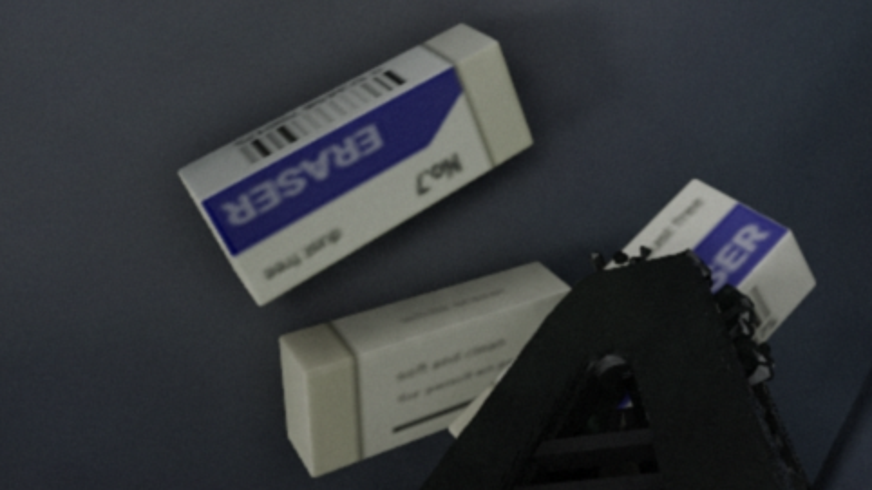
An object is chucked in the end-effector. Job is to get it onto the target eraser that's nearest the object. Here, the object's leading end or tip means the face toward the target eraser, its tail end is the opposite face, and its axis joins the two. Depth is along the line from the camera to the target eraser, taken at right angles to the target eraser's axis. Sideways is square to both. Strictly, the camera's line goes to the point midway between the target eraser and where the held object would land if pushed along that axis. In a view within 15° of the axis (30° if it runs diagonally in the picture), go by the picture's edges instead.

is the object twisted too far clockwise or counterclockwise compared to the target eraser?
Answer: counterclockwise
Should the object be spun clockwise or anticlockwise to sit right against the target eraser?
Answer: clockwise
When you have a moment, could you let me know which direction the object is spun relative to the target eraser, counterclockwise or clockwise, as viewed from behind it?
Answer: Counterclockwise
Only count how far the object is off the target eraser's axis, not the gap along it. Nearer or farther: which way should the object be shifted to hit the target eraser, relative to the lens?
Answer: Nearer
